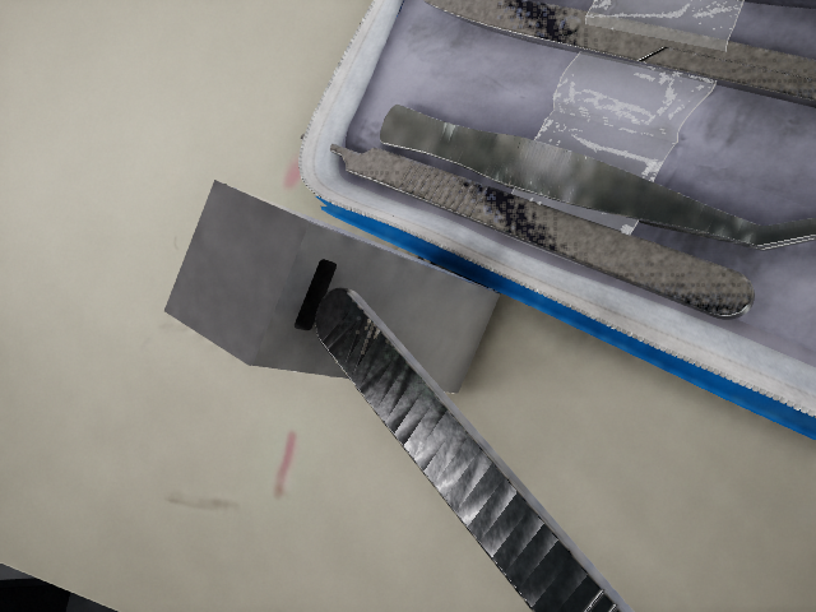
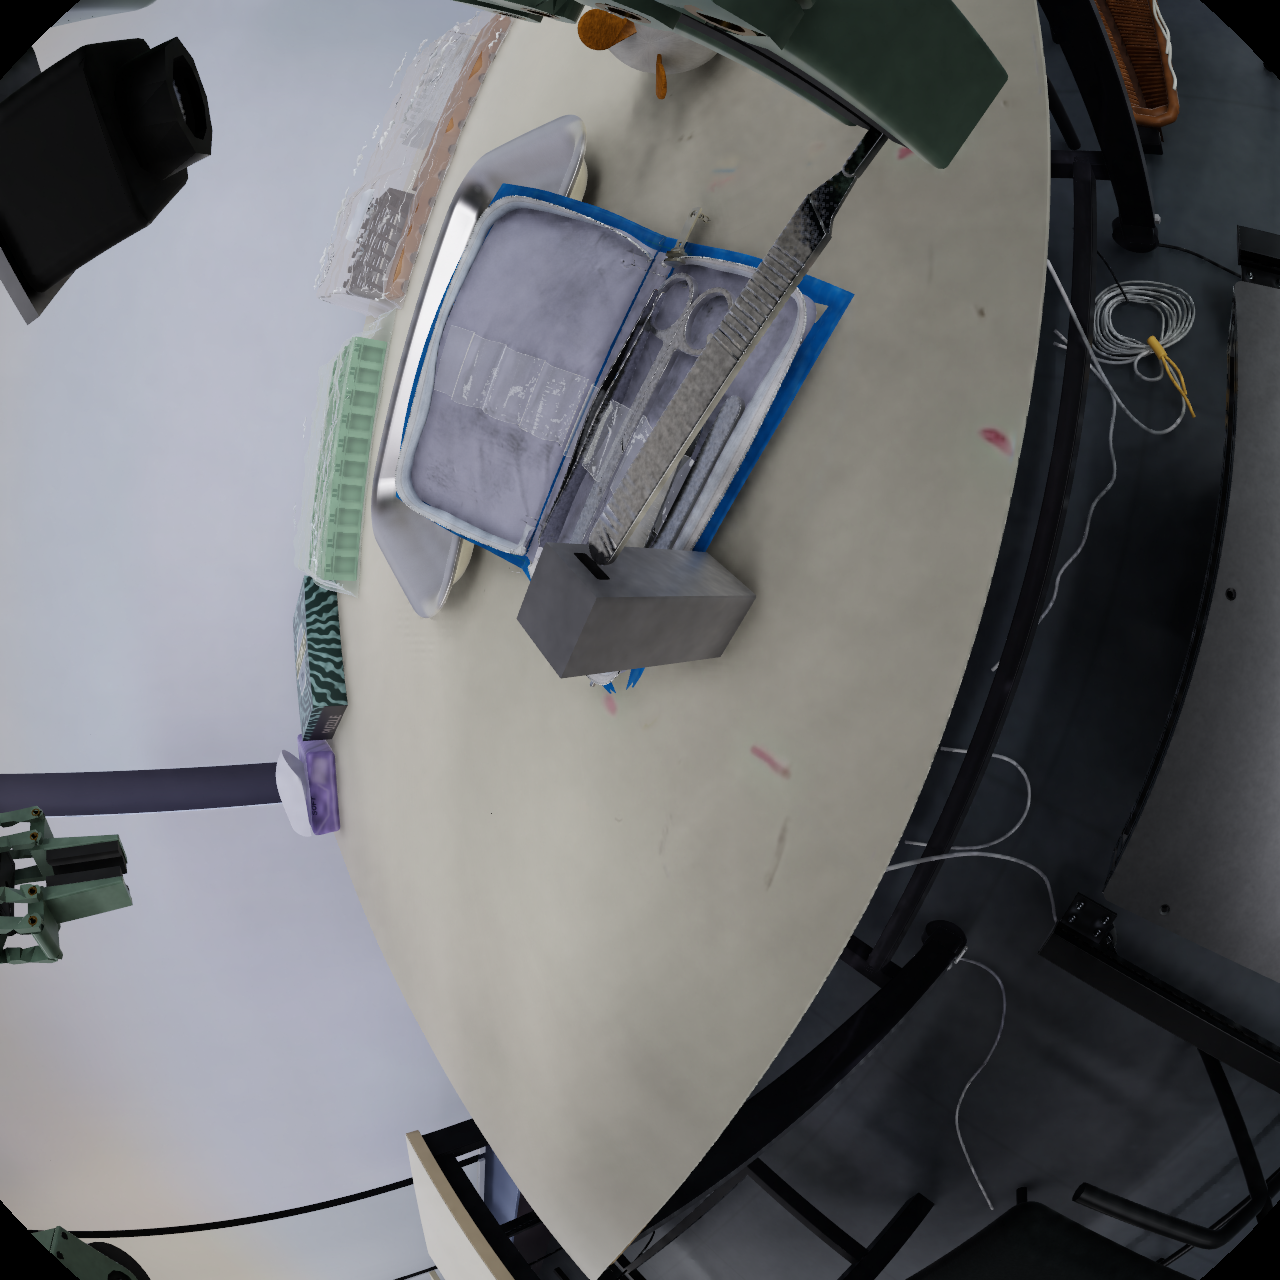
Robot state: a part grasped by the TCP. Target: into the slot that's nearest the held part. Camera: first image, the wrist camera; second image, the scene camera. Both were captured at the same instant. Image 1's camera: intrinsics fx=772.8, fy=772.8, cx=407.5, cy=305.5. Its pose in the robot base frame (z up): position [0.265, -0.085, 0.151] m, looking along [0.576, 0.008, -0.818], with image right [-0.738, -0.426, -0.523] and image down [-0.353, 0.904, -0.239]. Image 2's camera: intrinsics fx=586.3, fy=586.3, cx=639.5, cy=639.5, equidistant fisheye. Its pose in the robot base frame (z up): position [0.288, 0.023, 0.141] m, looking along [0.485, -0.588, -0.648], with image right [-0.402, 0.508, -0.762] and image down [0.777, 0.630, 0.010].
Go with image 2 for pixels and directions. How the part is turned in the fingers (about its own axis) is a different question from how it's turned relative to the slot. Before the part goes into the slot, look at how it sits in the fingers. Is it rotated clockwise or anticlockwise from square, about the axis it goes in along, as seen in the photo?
It's rotated anticlockwise from square.
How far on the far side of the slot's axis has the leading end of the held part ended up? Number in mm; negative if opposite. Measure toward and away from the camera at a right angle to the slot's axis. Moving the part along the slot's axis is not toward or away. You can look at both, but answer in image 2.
-0.1
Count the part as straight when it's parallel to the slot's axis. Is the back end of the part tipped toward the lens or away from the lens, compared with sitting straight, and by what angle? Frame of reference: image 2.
Toward the lens, 16°
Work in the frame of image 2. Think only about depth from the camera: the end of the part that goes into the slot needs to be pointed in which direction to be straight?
Toward the camera
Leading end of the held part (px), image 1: [324, 301]
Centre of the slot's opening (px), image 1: [315, 295]
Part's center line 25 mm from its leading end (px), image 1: [407, 401]
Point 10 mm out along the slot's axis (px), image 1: [359, 317]
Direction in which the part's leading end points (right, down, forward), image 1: [-0.53, -0.56, 0.63]
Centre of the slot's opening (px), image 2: [591, 565]
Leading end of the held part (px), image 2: [595, 558]
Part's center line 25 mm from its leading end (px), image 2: [640, 484]
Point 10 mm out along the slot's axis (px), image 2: [606, 531]
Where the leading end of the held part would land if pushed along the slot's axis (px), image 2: [592, 566]
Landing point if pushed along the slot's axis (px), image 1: [315, 296]
